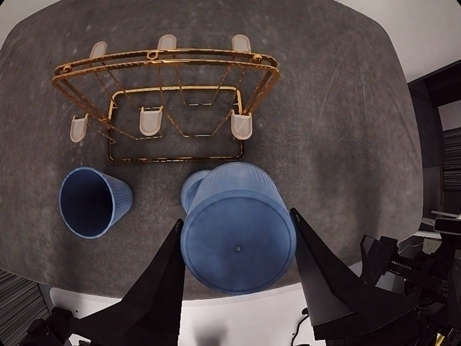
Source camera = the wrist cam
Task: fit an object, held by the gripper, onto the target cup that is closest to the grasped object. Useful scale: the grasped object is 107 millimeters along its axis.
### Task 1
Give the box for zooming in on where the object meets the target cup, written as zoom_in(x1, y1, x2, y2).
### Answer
zoom_in(130, 130, 340, 340)
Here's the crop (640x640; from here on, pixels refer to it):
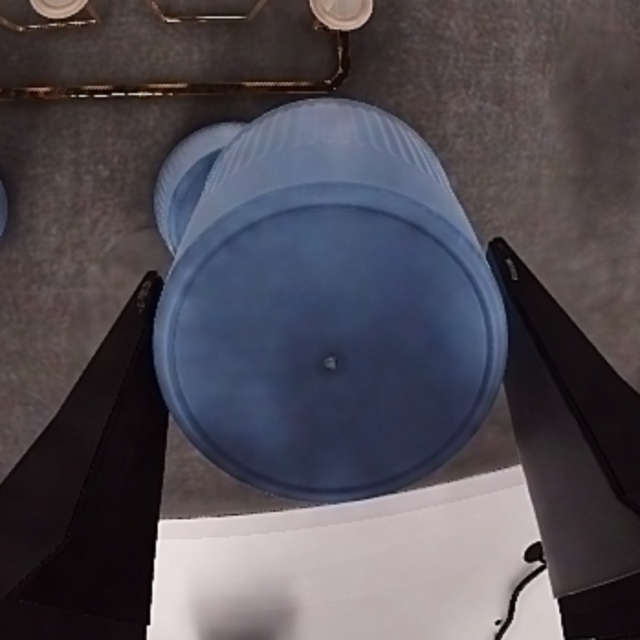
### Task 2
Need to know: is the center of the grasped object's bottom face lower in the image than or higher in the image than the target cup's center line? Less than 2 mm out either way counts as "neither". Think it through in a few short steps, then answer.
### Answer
Leading end at [327, 227], target cup at [248, 223]
Gap along the axis ≈ 15.9 mm
Pushed straight on, it lands at [318, 222]
Its miss has a component of 0.7 px toward the top of the picture
Scale that way ≈ 2.83 px/mm
Offset = 0.7 / 2.83 = 0.2 mm
Final answer: neither
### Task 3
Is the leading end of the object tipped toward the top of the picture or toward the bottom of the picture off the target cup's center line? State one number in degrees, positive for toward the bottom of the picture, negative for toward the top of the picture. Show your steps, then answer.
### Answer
Leading end at [327, 227]
50 mm back along its center line: [328, 268]
If it were straight, that would be at [367, 249]
The difference has a component of 18.4 px toward the bottom of the picture
At about 3.99 px/mm, that's 18.4 / 3.99 = 4.6 mm
Its rear end leans asin(4.6 / 50) = 5° that way, so its leading end points toward the top of the picture
Final answer: -5
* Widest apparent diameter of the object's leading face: 255 px
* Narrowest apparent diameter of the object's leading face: 246 px
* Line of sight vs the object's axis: 12 deg
